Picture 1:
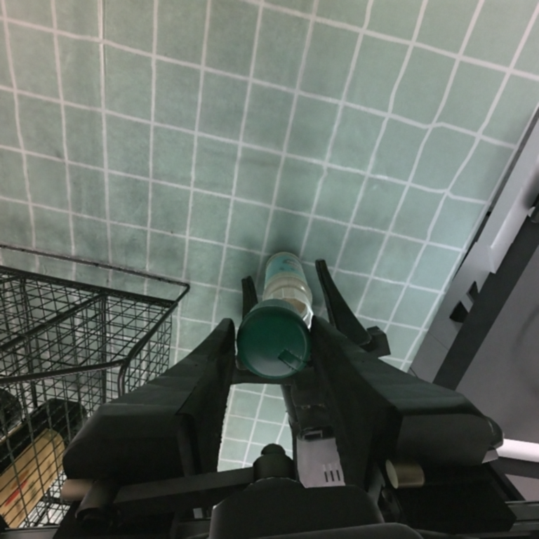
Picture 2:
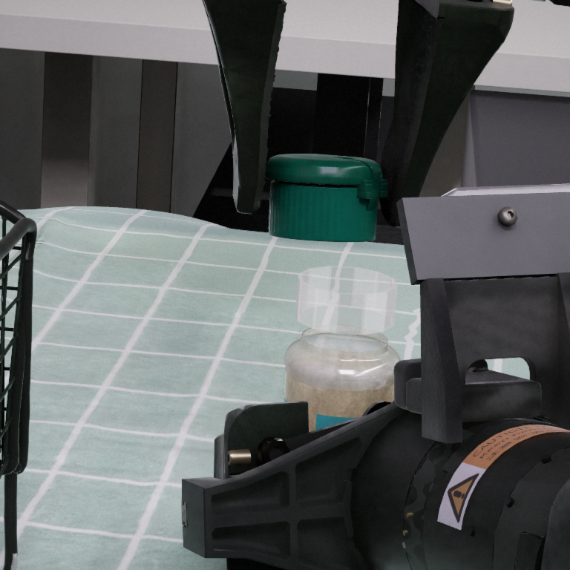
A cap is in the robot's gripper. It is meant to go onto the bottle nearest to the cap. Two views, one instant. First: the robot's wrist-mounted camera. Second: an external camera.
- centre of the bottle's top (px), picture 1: [288, 318]
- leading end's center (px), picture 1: [274, 326]
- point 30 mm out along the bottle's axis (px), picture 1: [291, 350]
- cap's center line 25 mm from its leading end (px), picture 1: [274, 348]
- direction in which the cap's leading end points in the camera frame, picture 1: [0.03, -0.15, 0.99]
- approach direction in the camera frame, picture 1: [0.03, -0.33, 0.95]
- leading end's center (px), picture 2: [321, 237]
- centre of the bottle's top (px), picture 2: [347, 280]
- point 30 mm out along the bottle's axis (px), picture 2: [354, 186]
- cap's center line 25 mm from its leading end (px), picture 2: [325, 156]
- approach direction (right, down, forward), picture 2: [-0.07, 0.96, 0.28]
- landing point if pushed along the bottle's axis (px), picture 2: [319, 276]
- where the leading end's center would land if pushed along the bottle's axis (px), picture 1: [274, 314]
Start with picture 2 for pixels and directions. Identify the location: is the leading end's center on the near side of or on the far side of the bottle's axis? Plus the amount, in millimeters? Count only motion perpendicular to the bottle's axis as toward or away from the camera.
far side, 1 mm
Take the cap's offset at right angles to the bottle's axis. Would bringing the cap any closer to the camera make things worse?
No
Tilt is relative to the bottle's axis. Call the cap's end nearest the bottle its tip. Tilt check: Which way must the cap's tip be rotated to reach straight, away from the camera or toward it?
The tip must be rotated 10° away from the camera.
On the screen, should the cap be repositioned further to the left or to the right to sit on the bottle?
It should be repositioned further to the right.
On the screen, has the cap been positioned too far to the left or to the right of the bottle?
It has been positioned too far to the left.
